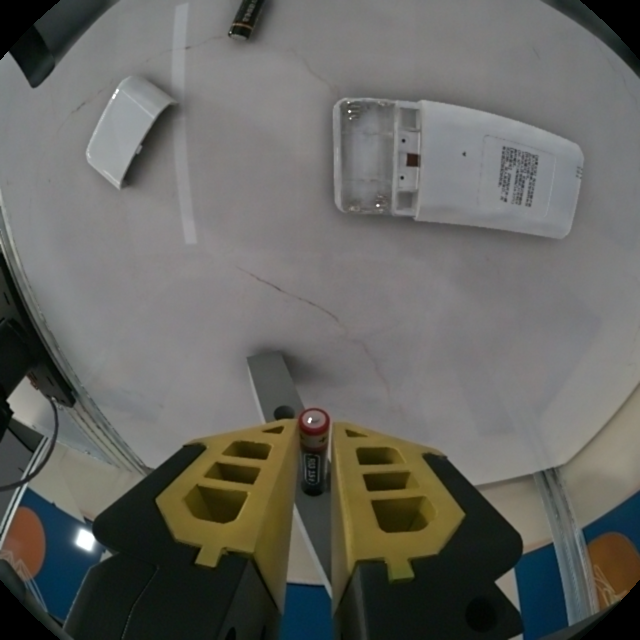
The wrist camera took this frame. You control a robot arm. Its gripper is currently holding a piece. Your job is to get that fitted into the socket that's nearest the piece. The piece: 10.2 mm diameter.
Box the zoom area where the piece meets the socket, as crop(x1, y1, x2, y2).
crop(250, 410, 350, 510)
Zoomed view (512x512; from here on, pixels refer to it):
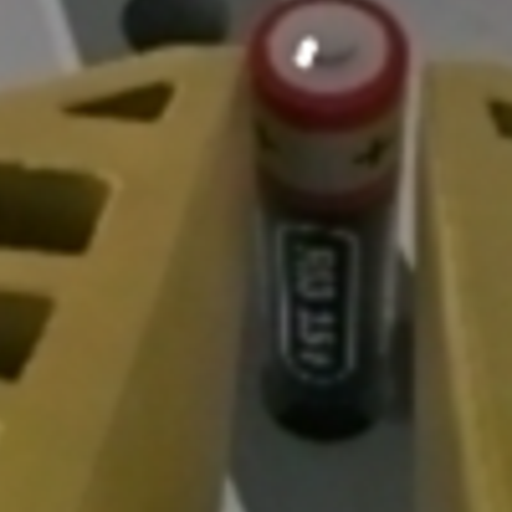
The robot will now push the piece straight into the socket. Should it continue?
No. Swing the piece's tail end 4° towards the camera, pivoting on its leading end. Shift the piece 0.15 cm towards the camera. Then push it straight in.
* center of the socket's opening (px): [325, 384]
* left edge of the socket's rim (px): [259, 380]
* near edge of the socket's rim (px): [322, 444]
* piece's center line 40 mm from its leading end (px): [328, 79]
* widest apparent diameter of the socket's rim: 132 px
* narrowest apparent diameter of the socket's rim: 116 px
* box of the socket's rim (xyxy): [259, 327, 391, 444]
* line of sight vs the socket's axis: 21°
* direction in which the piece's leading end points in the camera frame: [-0.02, 0.85, 0.52]
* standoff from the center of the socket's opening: 0.30 cm
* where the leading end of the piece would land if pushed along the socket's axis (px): [327, 369]
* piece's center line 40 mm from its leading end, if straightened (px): [340, 115]
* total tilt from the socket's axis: 4°
